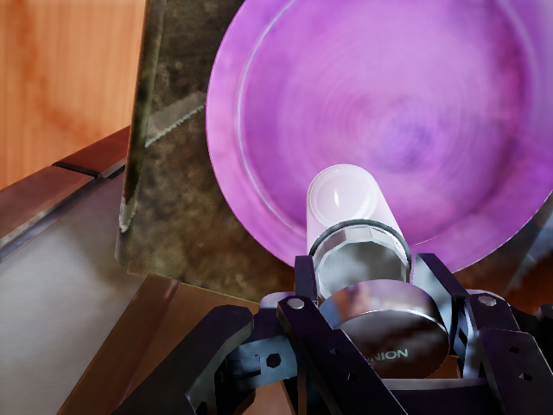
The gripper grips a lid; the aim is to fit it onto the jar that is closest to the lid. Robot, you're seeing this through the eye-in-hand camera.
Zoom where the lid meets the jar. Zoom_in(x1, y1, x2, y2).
zoom_in(270, 215, 470, 415)
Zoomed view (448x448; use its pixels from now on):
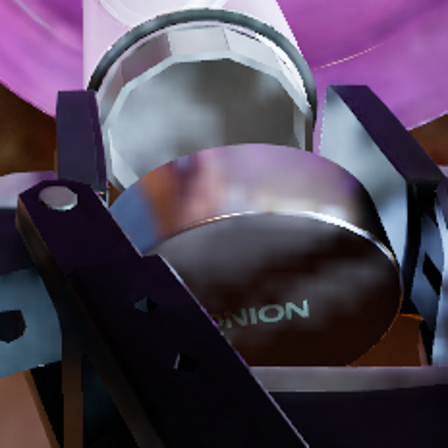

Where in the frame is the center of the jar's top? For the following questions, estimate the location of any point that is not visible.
[207, 145]

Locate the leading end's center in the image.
[234, 243]

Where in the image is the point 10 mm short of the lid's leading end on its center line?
[247, 298]

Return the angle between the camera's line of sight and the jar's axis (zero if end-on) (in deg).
34°

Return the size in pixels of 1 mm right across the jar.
5.8

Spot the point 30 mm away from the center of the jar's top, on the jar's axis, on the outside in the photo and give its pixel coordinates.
[234, 260]

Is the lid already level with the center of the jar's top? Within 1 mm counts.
No

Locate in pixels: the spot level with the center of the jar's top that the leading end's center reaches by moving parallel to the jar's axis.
[215, 165]

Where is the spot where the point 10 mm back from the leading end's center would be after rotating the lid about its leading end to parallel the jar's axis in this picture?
[245, 288]

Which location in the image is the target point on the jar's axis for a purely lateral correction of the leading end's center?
[225, 221]

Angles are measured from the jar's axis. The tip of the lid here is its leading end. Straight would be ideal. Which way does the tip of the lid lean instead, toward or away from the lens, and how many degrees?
Toward the lens, 12°

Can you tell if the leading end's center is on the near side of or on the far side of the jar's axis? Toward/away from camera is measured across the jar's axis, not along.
Far side

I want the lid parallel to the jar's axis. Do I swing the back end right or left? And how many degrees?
0°
